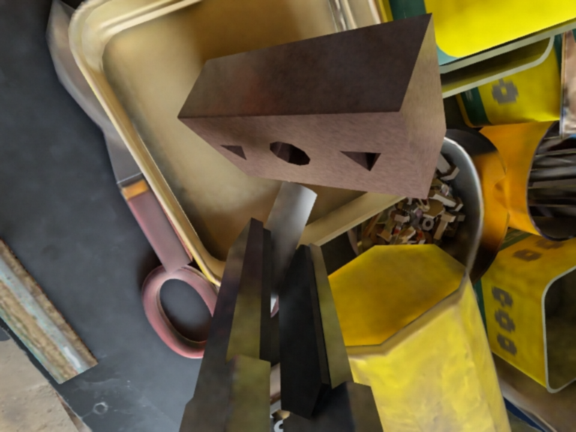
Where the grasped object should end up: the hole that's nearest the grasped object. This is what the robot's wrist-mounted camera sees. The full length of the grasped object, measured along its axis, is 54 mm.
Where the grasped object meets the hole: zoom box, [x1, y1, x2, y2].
[210, 100, 390, 280]
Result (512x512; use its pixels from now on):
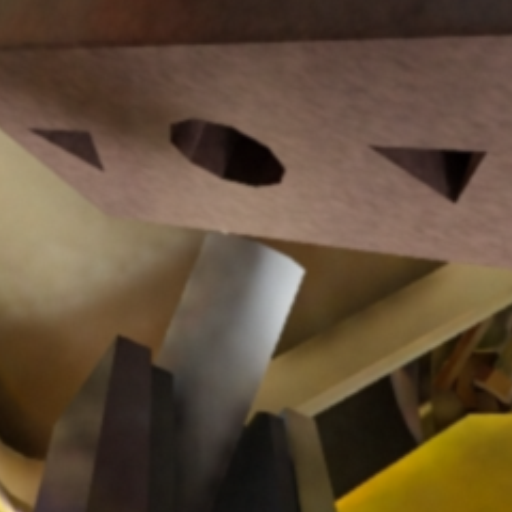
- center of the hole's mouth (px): (226, 154)
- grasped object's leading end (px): (255, 255)
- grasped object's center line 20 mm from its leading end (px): (190, 416)
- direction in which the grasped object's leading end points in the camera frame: [0.37, -0.92, 0.13]
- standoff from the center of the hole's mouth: 10.6 mm
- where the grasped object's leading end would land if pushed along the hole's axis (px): (286, 175)
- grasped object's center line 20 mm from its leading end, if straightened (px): (191, 416)
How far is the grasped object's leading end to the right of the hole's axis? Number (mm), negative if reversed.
7.5
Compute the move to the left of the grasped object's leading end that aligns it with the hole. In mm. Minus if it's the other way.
7.5
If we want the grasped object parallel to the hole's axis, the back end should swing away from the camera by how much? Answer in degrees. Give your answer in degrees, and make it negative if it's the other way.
-5
